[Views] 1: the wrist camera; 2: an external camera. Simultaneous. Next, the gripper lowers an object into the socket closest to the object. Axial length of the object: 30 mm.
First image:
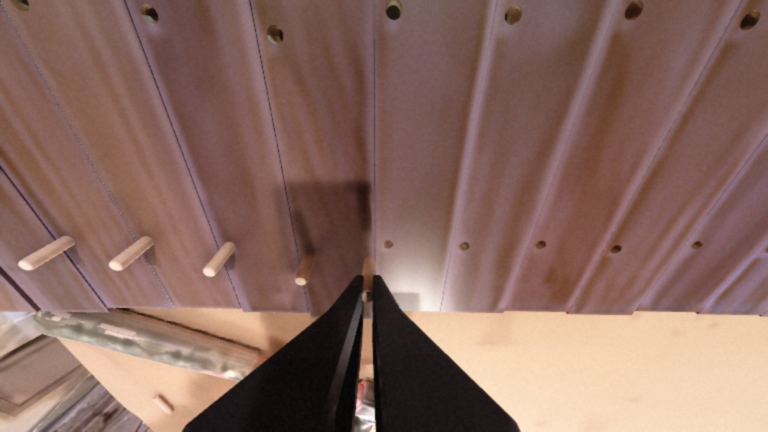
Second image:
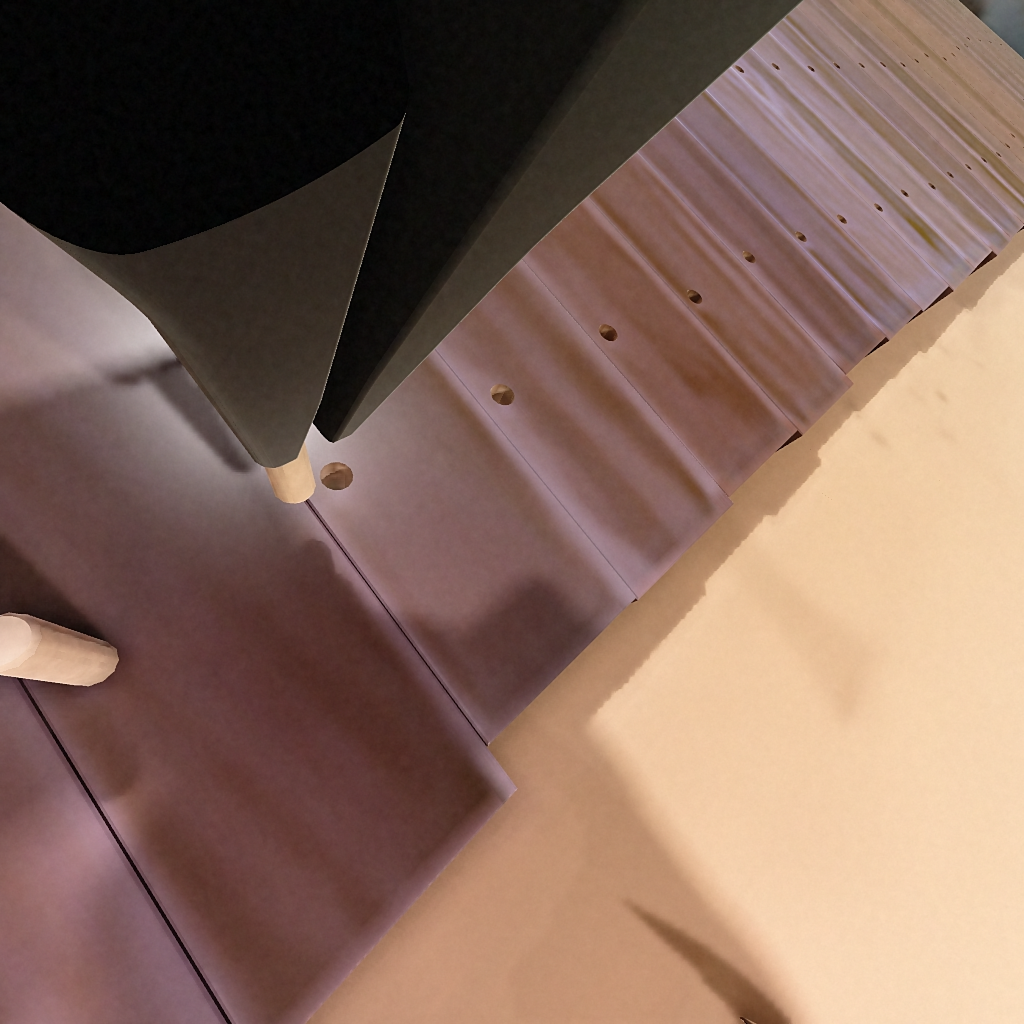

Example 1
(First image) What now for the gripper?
Swing the object's rear end 15° away from the viewer, pivoting on its leading end. Move the object 0.9 cm to the right and 0.3 cm toward the viewer. Then push it straight in.
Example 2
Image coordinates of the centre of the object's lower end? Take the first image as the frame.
[369, 261]
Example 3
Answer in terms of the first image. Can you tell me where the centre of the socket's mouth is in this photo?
[387, 244]
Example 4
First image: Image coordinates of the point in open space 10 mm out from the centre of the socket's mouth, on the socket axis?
[387, 257]
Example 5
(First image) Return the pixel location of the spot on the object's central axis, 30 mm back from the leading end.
[367, 296]
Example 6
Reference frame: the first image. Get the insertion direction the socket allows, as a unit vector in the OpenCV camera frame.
[0.00, -0.52, 0.86]
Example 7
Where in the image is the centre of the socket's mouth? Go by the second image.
[336, 476]
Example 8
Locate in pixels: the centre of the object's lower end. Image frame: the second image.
[295, 490]
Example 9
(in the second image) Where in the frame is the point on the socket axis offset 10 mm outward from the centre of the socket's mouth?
[336, 447]
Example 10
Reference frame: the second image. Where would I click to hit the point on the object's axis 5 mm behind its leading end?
[288, 467]
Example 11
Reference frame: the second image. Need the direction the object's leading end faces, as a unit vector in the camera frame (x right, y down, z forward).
[-0.17, 0.58, 0.80]
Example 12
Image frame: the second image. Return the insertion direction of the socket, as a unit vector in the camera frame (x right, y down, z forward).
[-0.33, 0.38, 0.86]
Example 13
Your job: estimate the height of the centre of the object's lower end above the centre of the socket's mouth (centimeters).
1.0 cm
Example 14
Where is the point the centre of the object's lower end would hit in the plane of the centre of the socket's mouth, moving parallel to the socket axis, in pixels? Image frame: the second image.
[300, 515]
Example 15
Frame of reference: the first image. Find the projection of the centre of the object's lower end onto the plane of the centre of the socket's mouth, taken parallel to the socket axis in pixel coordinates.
[370, 248]
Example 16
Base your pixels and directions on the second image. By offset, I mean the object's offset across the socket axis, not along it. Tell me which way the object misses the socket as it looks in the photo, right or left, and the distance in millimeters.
Left, 6 millimeters
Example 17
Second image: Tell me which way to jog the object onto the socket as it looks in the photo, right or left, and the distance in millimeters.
Right, 6 millimeters
